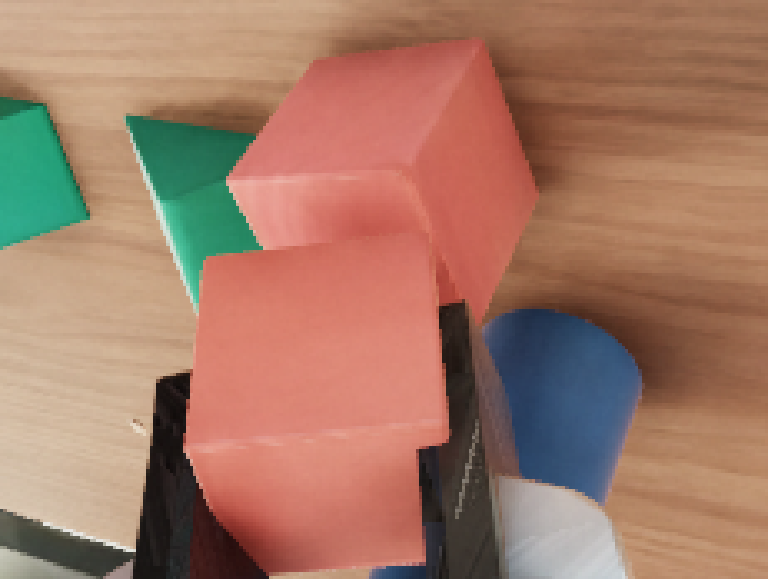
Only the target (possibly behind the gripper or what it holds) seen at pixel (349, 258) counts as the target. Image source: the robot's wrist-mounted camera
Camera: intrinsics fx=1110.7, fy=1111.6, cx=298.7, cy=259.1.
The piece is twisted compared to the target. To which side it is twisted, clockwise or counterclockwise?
Clockwise
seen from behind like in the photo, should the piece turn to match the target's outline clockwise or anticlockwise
anticlockwise
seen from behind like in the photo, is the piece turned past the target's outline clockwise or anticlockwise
clockwise
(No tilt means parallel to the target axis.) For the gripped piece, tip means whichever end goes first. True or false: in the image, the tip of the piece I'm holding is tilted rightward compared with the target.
False
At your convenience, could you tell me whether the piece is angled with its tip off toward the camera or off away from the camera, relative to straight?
Away
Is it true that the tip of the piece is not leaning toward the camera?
Yes
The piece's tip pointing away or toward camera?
away
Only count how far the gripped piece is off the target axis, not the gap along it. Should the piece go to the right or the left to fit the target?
It should go to the left.
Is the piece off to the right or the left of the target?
It's off to the right.
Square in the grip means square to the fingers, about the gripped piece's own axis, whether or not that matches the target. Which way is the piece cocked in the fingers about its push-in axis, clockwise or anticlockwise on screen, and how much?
clockwise, 12°
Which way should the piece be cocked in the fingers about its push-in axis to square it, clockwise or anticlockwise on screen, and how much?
anticlockwise, 12°
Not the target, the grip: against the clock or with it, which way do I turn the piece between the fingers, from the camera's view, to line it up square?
against
